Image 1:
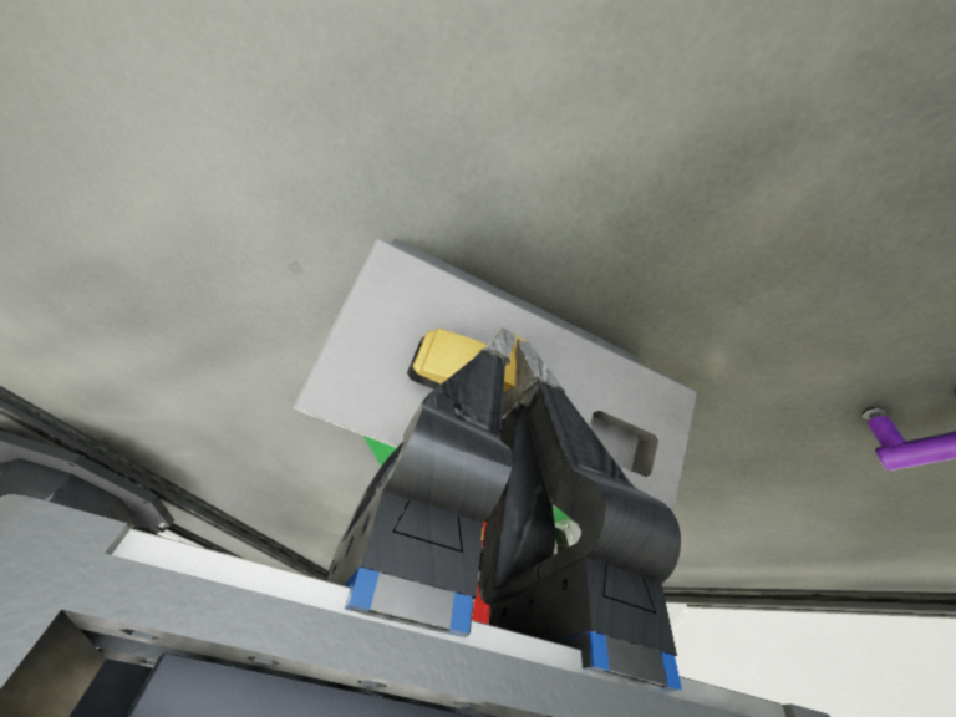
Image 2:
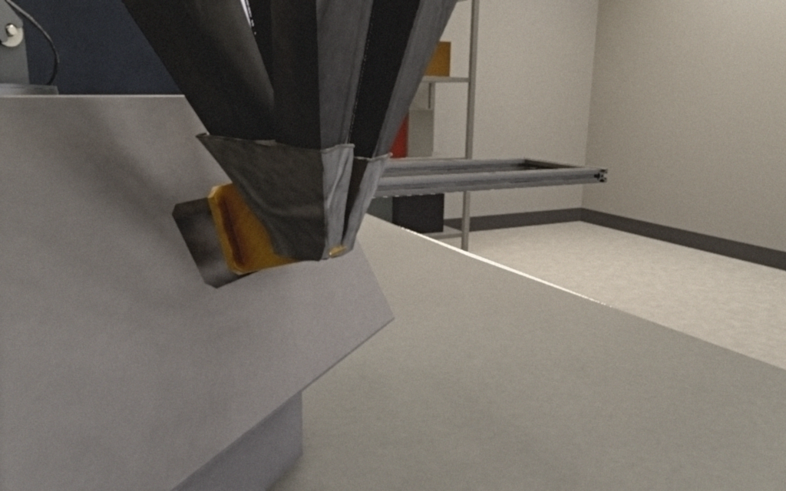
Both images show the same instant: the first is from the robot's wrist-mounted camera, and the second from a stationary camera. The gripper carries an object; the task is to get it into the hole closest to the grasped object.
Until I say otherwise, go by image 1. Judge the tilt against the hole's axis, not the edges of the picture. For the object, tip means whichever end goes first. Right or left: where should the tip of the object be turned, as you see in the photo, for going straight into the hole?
right
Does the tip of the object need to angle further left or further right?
Further right
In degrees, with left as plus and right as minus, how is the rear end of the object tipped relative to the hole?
-6°
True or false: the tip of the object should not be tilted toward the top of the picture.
False
